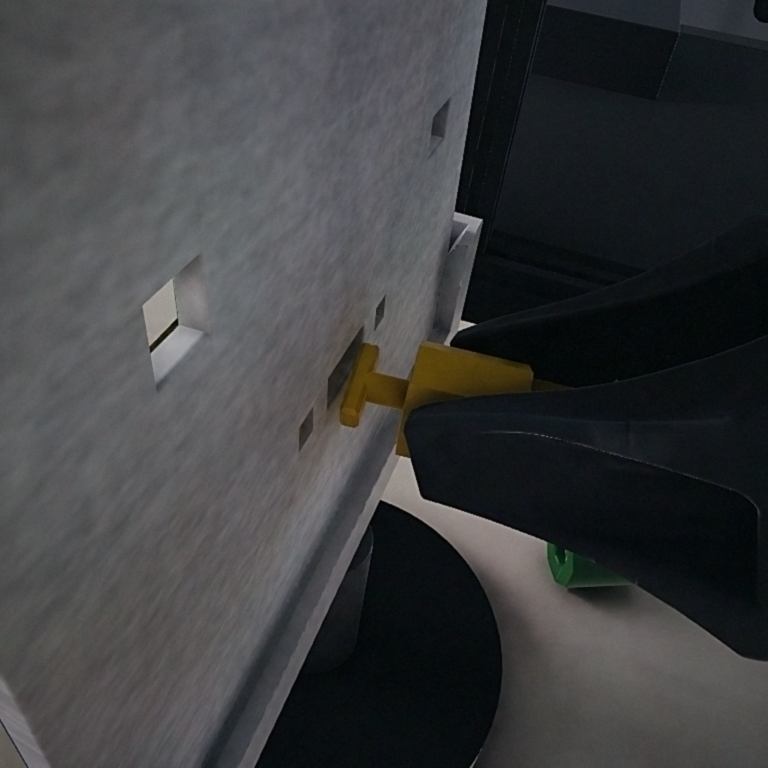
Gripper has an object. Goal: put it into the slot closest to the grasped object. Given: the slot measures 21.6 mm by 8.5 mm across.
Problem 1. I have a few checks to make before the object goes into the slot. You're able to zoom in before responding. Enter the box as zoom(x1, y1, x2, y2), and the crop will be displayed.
zoom(260, 290, 450, 480)
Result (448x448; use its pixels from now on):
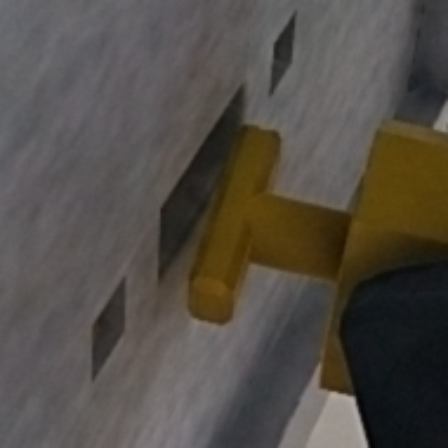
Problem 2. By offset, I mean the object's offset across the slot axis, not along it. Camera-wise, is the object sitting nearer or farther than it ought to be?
nearer
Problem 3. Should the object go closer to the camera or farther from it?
Farther
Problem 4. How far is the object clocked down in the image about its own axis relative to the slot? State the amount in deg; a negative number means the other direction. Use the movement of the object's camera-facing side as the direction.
+14
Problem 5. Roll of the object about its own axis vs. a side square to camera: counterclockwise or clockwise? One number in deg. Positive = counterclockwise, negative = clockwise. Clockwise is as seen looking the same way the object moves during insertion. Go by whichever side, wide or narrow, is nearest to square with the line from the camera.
-34
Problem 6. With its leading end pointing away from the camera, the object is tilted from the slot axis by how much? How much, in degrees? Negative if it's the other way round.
-7
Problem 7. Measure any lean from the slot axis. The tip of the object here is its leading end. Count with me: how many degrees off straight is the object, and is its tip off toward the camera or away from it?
7 degrees, toward the camera.
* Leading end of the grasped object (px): (213, 217)
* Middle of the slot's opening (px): (204, 177)
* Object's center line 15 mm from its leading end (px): (364, 253)
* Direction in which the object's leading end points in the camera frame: [-0.97, -0.23, 0.08]
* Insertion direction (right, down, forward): [-0.94, -0.27, 0.20]
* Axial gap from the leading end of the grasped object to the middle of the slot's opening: 3 mm
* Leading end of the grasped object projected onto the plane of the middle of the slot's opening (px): (185, 208)
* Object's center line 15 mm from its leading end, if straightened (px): (361, 260)
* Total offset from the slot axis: 5 mm
